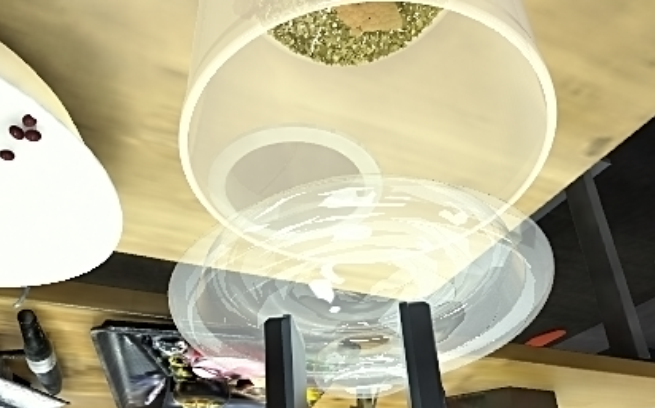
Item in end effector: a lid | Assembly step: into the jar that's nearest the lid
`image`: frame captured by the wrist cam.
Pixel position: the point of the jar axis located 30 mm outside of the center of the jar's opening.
[374, 277]

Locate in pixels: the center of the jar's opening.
[365, 171]

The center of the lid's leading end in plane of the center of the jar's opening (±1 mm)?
No

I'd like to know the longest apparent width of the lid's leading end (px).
303 px

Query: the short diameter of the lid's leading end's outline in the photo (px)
171 px

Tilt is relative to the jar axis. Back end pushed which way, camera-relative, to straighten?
Away from the camera.

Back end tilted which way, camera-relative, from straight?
Toward the camera.

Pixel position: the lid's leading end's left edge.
[213, 291]

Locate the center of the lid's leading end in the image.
[357, 276]

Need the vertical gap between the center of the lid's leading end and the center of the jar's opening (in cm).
1.94 cm

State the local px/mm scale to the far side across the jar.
2.8

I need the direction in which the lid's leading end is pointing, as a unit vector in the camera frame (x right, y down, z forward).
[-0.06, -0.87, 0.48]

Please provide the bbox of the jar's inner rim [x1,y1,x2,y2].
[187, 4, 548, 261]

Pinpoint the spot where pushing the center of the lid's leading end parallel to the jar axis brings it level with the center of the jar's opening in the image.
[353, 215]

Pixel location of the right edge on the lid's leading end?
[505, 261]

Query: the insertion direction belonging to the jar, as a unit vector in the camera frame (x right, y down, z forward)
[-0.04, -0.90, 0.42]

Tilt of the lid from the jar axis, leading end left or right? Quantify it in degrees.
Left, 2 deg

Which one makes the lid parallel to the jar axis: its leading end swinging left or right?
Right

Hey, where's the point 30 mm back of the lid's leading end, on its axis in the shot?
[367, 383]

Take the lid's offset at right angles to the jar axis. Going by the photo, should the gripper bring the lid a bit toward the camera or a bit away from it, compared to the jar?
A bit toward the camera, 17.7 mm.

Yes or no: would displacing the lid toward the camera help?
Yes

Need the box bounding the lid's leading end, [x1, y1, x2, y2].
[206, 168, 508, 341]

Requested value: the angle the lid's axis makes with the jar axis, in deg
4 deg
